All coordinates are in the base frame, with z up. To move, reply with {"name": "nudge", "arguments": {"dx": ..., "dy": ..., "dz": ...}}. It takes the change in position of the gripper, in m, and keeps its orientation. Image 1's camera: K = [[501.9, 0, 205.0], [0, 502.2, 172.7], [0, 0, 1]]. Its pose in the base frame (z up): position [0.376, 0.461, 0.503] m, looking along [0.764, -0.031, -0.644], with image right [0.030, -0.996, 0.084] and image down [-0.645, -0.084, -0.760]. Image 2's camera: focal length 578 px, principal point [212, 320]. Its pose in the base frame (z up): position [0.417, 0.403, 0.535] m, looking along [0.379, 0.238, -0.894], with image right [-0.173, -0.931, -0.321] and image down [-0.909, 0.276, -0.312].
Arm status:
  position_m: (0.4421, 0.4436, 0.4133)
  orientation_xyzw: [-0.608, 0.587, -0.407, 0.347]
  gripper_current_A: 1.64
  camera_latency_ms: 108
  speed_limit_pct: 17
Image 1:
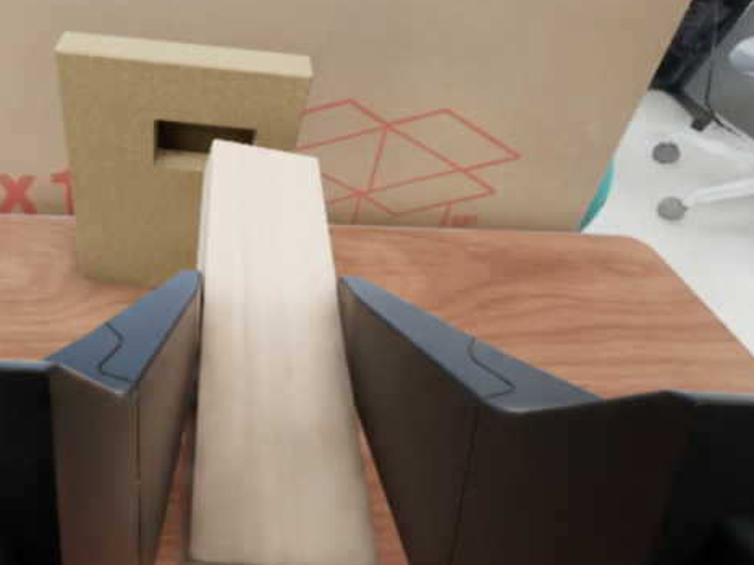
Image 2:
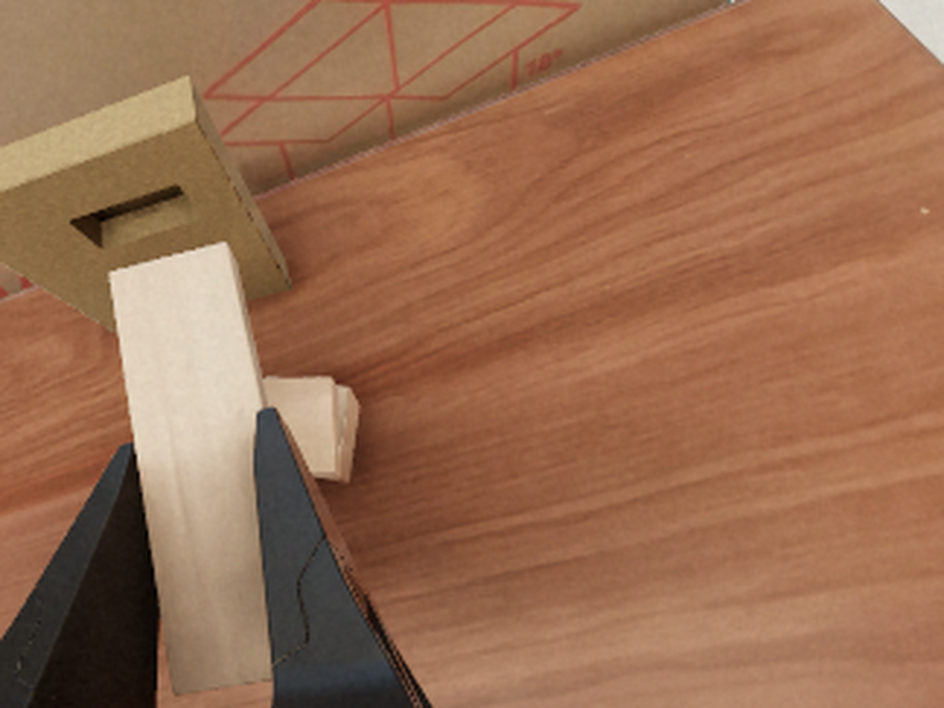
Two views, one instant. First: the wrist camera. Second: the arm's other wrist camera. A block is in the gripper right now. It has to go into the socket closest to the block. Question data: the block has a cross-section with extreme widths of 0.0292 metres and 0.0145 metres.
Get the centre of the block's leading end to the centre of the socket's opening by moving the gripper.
{"name": "nudge", "arguments": {"dx": 0.0292, "dy": 0.0150, "dz": -0.0180}}
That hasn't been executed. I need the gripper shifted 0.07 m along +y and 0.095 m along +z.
{"name": "nudge", "arguments": {"dx": 0.0000, "dy": 0.0700, "dz": 0.0950}}
